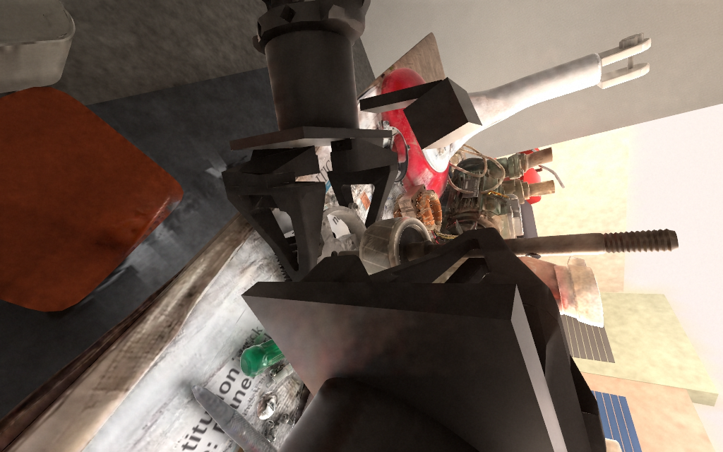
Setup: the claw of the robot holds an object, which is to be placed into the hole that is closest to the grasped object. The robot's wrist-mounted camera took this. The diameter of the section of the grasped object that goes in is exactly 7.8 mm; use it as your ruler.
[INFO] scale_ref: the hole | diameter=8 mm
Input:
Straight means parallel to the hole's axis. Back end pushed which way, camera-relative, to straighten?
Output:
Away from the camera.
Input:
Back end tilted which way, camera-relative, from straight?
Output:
Toward the camera.
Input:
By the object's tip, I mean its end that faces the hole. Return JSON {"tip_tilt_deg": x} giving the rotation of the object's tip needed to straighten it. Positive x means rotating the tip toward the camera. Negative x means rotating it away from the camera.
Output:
{"tip_tilt_deg": 8.8}
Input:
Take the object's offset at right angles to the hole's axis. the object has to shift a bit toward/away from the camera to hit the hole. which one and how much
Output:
away, 4 mm
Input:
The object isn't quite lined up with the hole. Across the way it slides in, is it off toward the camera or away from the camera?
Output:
toward
